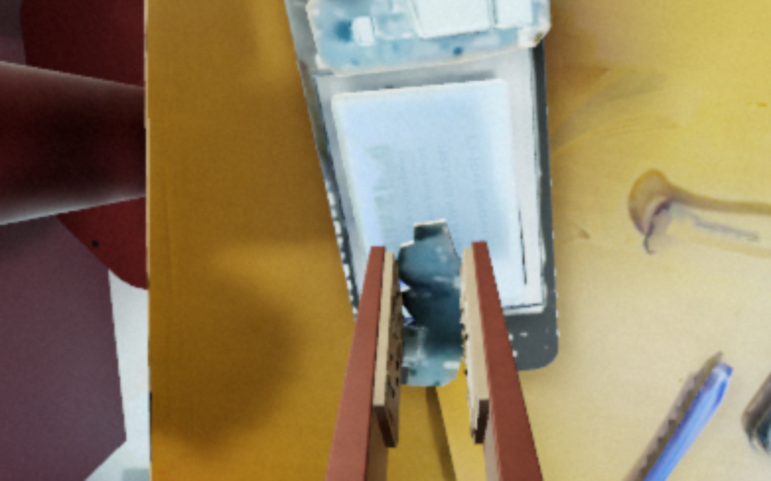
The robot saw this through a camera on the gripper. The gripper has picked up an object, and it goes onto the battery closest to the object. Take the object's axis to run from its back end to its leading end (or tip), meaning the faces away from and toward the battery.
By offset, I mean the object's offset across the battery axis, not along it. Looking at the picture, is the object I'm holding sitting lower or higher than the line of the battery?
lower
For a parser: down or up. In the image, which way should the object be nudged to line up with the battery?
up
